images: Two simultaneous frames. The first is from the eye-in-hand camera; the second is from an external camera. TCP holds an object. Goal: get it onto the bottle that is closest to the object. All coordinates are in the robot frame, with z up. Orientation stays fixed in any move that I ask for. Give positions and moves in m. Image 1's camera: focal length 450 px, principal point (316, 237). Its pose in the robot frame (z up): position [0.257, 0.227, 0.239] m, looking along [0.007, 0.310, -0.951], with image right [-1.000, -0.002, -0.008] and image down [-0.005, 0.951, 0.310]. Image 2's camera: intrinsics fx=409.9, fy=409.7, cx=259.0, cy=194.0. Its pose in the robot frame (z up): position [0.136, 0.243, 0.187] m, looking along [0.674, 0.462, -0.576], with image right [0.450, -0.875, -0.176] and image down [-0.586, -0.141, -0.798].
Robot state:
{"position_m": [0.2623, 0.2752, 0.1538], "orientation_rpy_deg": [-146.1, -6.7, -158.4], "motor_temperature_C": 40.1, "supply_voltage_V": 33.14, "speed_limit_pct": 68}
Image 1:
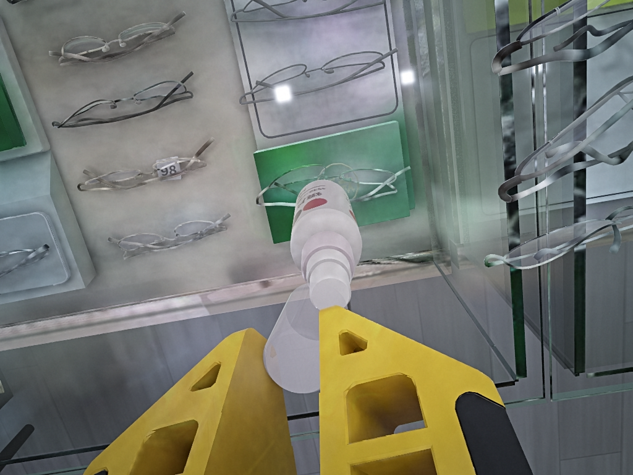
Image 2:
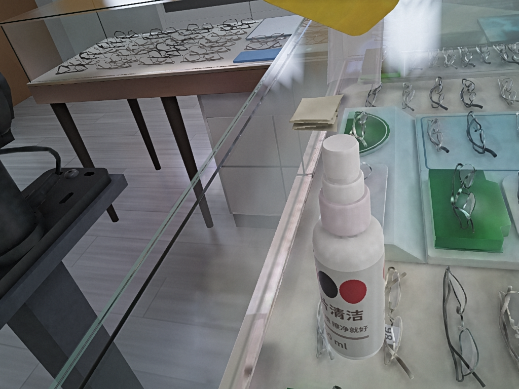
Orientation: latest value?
[-146.1, -6.7, -158.4]
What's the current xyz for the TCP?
[0.2623, 0.2752, 0.1538]
